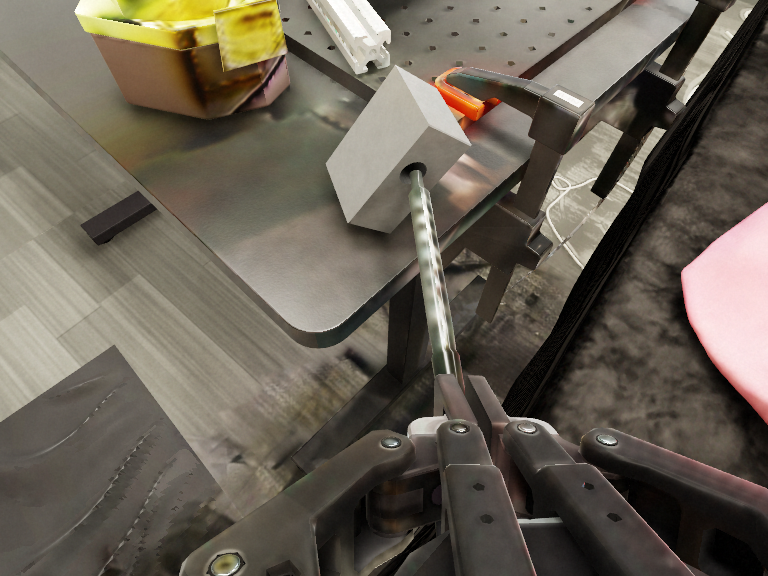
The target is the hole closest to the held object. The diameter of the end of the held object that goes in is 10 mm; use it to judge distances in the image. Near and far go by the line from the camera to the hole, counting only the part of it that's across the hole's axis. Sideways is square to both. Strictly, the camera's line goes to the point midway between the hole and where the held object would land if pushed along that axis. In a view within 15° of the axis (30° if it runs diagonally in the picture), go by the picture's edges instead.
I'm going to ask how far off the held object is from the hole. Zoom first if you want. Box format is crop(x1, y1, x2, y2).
crop(360, 130, 460, 230)
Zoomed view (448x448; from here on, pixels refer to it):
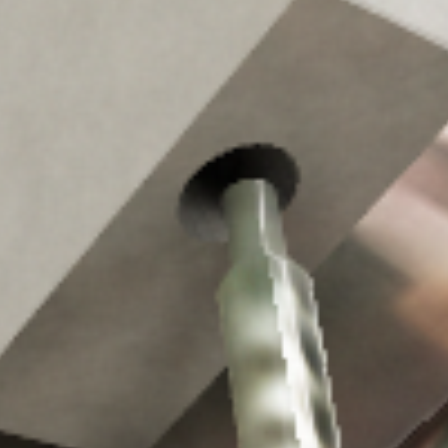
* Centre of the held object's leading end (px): [249, 198]
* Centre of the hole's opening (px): [238, 194]
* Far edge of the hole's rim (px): [257, 232]
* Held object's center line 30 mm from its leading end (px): [284, 419]
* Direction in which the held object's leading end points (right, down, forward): [-0.09, -0.87, 0.48]
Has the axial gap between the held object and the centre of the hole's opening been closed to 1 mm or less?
Yes
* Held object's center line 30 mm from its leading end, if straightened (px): [350, 400]
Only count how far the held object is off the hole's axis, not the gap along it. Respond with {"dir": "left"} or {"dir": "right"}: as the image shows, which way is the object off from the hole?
{"dir": "right"}
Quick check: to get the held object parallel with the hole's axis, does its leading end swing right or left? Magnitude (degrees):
Left, 13.1°
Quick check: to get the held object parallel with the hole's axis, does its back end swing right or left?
Right
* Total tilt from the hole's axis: 13.4°
